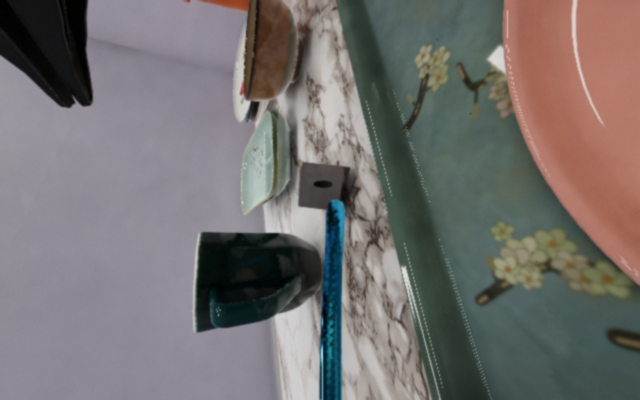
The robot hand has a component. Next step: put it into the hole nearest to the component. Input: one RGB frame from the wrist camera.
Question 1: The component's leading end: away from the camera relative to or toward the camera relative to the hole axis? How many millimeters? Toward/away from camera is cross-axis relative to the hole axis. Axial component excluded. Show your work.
Leading end at (335, 200), hole at (323, 184)
Gap along the axis ≈ 24.1 mm
Pushed straight in, it lands at (336, 183)
Its miss has a component of 1.4 px toward the camera
Scale that way ≈ 1.16 px/mm
Offset = 1.4 / 1.16 = 1.2 mm
=> Toward, 1.2 mm
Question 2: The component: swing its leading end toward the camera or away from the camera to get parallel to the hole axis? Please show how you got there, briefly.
Leading end at (335, 200)
50 mm back along its center line: (335, 264)
If it were straight, that would be at (335, 254)
The difference has a component of 11.5 px away from the camera
At about 1.45 px/mm, that's 11.5 / 1.45 = 7.9 mm
Its tail end leans asin(7.9 / 50) = 9° that way, so its leading end points toward the camera
=> Away
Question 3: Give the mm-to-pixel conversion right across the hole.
1.3
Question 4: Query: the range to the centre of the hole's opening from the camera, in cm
17.5 cm
